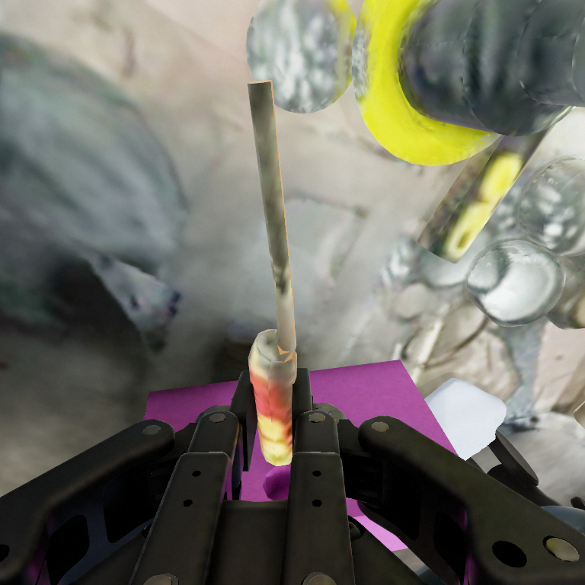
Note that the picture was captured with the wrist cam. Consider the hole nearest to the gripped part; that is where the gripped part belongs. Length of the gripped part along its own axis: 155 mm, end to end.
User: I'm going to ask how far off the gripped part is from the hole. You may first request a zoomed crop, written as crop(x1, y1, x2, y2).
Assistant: crop(170, 270, 430, 530)
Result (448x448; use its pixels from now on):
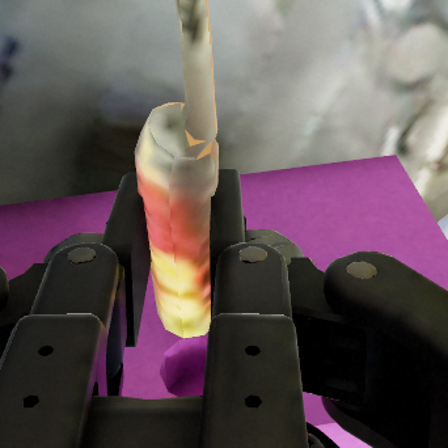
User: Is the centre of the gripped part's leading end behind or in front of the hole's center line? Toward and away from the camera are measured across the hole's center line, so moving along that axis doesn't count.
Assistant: behind
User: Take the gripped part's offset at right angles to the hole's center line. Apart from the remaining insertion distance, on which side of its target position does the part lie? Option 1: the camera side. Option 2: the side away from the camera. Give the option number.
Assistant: 2
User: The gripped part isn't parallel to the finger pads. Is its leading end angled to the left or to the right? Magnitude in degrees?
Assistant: 1 degree right
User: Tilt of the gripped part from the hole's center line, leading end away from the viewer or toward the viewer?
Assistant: away
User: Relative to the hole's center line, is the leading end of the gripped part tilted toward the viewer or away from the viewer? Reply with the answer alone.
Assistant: away
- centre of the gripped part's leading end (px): [189, 307]
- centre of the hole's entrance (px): [193, 367]
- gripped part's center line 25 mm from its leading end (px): [184, 254]
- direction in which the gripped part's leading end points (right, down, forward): [0.04, 0.78, 0.62]
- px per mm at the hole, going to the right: 3.4
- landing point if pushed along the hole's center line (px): [193, 360]
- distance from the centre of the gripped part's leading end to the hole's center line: 2.1 mm
